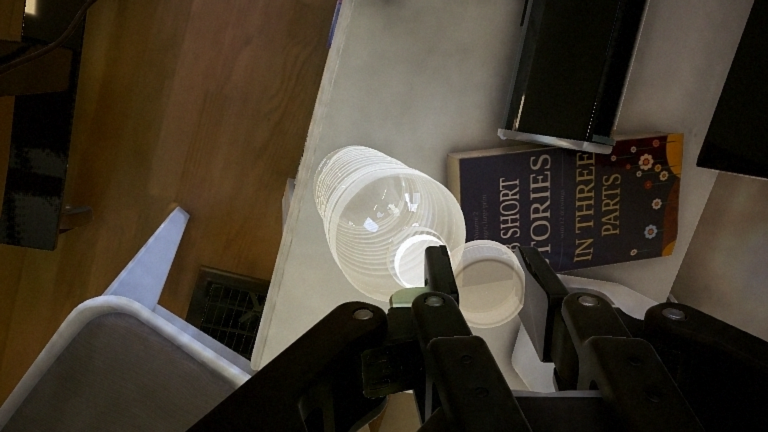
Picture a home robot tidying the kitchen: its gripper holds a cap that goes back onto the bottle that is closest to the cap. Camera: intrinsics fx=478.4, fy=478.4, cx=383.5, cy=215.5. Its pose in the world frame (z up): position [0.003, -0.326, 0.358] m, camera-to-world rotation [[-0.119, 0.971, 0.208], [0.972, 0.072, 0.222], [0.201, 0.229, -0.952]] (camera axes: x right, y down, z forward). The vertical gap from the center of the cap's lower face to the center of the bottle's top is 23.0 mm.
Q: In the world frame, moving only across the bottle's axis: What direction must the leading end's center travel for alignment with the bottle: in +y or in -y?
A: -y
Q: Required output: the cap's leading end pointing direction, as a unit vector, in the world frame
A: [-0.11, 0.20, -0.97]
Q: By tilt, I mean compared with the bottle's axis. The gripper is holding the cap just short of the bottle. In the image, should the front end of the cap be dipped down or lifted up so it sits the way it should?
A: down
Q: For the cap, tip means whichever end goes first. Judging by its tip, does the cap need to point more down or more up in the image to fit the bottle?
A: down
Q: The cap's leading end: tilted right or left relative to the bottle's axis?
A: Right
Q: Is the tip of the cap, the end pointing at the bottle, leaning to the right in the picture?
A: Yes
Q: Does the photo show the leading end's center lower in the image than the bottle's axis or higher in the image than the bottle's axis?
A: Higher
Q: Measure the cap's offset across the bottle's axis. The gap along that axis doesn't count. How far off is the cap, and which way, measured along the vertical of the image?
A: 3.1 mm toward the top
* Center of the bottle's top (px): (425, 266)
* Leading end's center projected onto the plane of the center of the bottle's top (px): (457, 256)
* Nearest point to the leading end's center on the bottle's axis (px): (444, 288)
